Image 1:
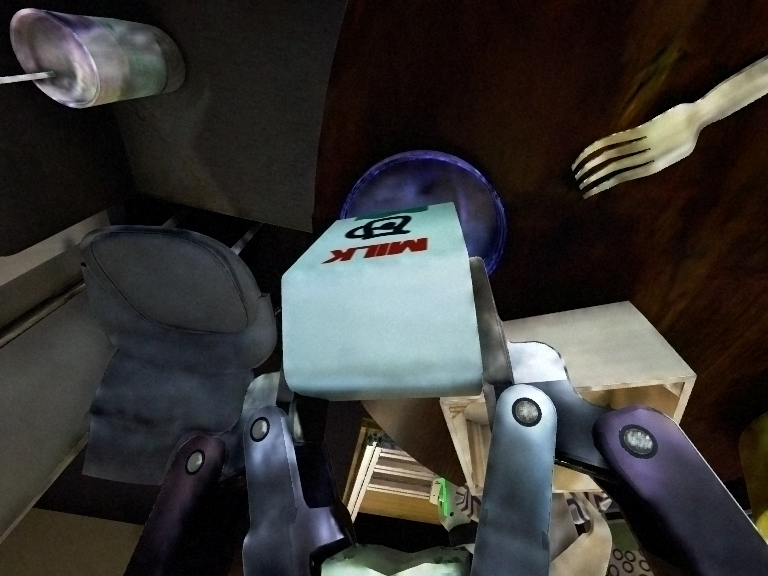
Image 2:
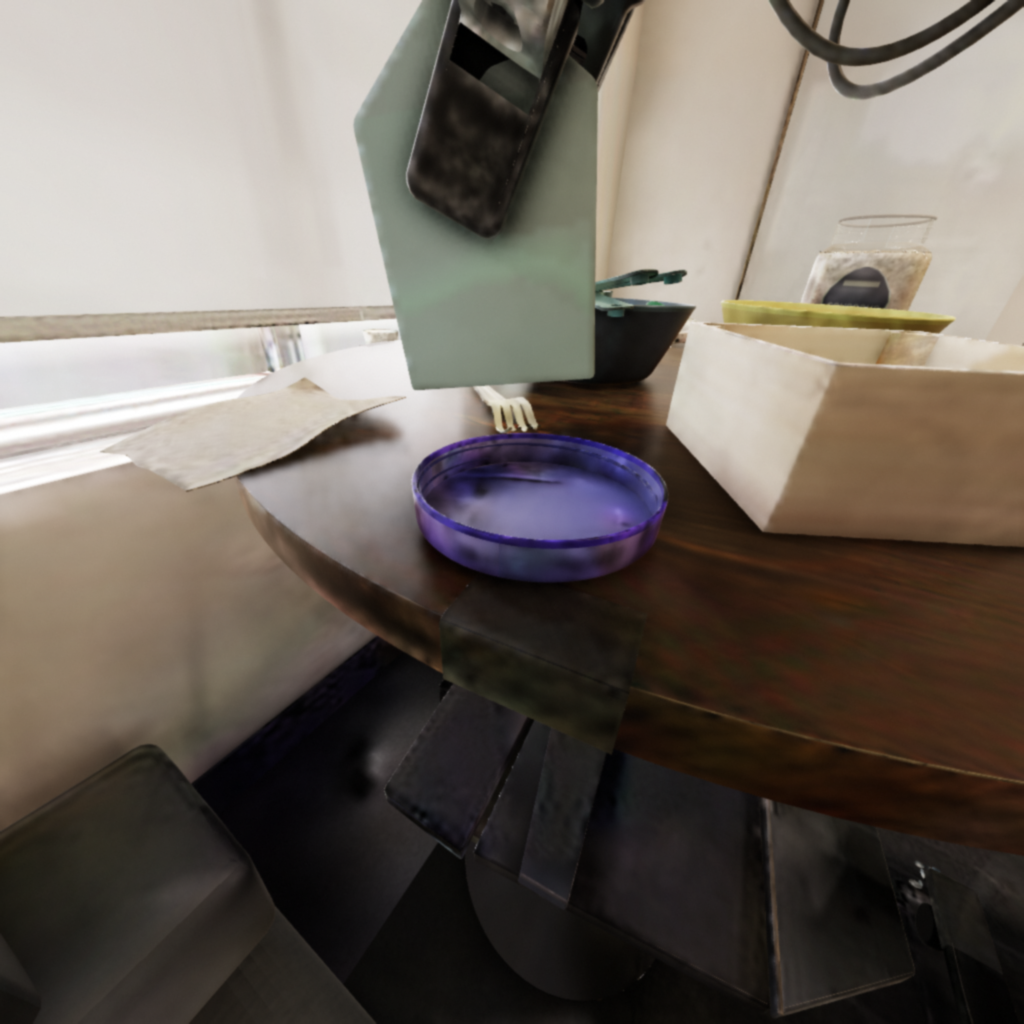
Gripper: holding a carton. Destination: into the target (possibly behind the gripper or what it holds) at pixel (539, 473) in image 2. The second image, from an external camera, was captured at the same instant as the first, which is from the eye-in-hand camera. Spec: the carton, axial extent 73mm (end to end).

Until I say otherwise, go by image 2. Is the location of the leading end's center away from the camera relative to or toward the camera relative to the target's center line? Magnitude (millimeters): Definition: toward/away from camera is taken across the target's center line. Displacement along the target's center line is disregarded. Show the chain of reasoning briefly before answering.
Image 2: leading end at [513, 367], target at [539, 473]
Image 1: leading end at [403, 264], target at [420, 242]
Let g be the gap along the axis, d the offset away from image 2's camera, and s the offset to the right in image 2
s ≈ -11.0 mm
In image 2 it looks 33.5 mm out along the axis: 0.91 g + 0.41 d + 0.02 s = 33.5
In image 1 it looks -7.9 mm across the axis (right is positive): 0.98 d + 0.21 s = -7.9
Solving: g = 39.6 mm, d = -5.7 mm
=> toward, 5.7 mm

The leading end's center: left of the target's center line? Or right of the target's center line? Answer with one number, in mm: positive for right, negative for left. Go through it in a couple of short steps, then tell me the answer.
Leading end at [513, 367], target at [539, 473]
Gap along the axis ≈ 39.5 mm
Pushed straight in, it lands at [509, 478]
Its miss has a component of 29.2 px left
Scale that way ≈ 2.65 px/mm
Offset = 29.2 / 2.65 = 11.0 mm
=> -11.0

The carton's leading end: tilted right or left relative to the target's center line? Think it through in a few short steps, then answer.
Leading end at [513, 367]
50 mm back along its center line: [496, 166]
If it were straight, that would be at [521, 165]
The difference has a component of 24.5 px left
At about 3.85 px/mm, that's 24.5 / 3.85 = 6.4 mm
Its back end leans asin(6.4 / 50) = 7° that way, so its leading end points right
=> right
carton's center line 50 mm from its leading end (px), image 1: [392, 329]
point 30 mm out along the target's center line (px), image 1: [421, 270]
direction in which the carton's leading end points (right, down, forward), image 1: [0.12, -0.48, 0.87]
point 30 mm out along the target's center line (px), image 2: [545, 394]
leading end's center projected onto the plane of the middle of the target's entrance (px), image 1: [405, 227]
